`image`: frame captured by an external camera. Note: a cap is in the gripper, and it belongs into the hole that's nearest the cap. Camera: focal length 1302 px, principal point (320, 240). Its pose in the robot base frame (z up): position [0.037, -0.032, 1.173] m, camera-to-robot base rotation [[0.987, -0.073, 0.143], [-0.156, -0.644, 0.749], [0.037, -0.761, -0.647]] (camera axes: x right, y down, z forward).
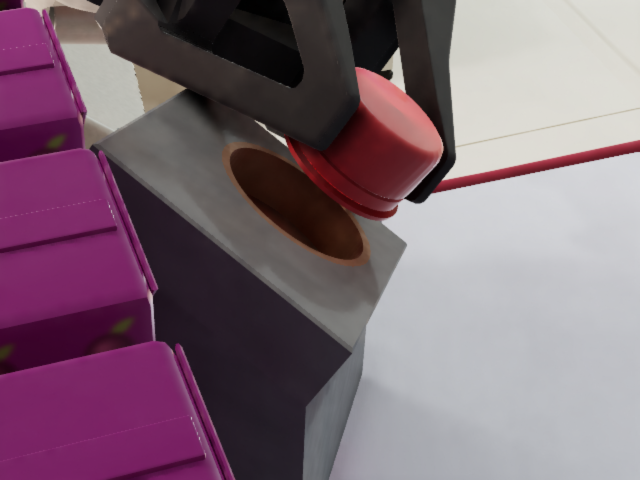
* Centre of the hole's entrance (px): (297, 202)
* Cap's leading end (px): (338, 170)
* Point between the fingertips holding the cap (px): (389, 155)
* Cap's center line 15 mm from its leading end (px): (379, 125)
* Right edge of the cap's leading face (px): (391, 217)
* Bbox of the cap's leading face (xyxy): [282, 120, 393, 223]
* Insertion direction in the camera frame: [-0.59, 0.72, 0.36]
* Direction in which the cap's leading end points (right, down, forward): [-0.62, 0.66, 0.42]
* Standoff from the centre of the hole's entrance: 12.6 mm
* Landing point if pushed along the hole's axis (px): (307, 210)
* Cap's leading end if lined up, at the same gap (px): (329, 162)
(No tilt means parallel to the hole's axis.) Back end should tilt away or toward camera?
away
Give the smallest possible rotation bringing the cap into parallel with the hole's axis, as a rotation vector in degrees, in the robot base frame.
[-4, -1, 3]
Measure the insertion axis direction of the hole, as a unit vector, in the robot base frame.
[-0.58, -0.10, -0.81]
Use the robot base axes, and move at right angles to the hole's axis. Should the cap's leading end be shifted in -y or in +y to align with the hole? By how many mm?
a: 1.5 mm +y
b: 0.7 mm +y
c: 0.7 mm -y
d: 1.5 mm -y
a
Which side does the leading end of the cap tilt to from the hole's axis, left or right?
Left
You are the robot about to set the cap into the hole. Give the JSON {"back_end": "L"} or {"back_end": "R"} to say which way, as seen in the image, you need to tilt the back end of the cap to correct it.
{"back_end": "L"}
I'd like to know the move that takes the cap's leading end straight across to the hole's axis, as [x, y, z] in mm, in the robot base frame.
[-2.0, 1.5, 1.3]
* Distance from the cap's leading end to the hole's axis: 2.8 mm
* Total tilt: 5°
